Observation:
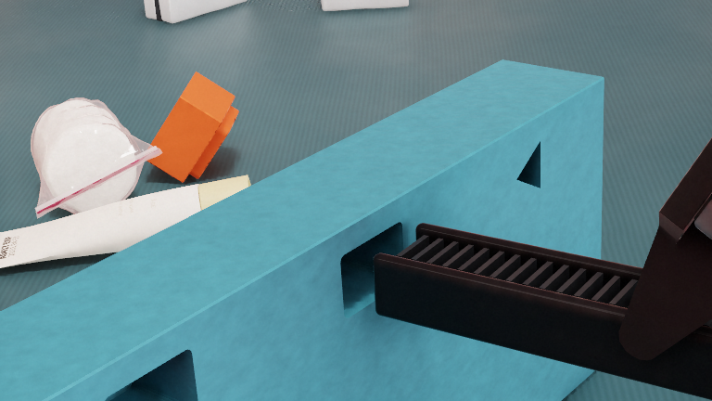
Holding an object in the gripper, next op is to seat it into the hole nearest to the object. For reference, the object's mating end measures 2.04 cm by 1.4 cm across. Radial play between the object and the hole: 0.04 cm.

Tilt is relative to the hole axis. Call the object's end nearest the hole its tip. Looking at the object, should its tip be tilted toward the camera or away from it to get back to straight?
away

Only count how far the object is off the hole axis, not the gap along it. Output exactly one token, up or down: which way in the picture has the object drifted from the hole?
up

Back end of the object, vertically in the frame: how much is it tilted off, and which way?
3°, up

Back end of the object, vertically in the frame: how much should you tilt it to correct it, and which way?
3°, down

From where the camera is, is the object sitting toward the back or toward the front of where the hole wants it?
back
